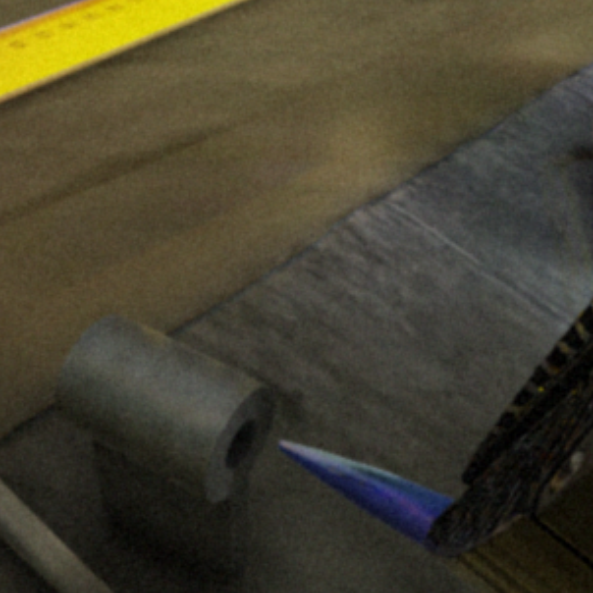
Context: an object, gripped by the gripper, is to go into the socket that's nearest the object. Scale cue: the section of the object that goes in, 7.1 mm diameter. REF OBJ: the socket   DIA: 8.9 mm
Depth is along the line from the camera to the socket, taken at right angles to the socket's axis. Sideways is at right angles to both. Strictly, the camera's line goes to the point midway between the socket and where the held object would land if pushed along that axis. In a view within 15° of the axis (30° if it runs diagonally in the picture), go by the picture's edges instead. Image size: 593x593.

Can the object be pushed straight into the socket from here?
No. Tilt the object's rear end 4° nearer to the camera, pivoting on its leading end. Shift the object 2.8 mm toward the bottom of the picture and 1.9 mm further from the camera. Then slide it straight in.
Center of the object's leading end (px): x=279, y=443
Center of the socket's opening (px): x=241, y=444
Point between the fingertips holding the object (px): x=519, y=553
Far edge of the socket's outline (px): x=250, y=448
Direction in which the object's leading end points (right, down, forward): [-0.88, -0.37, 0.31]
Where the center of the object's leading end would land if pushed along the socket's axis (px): x=245, y=426
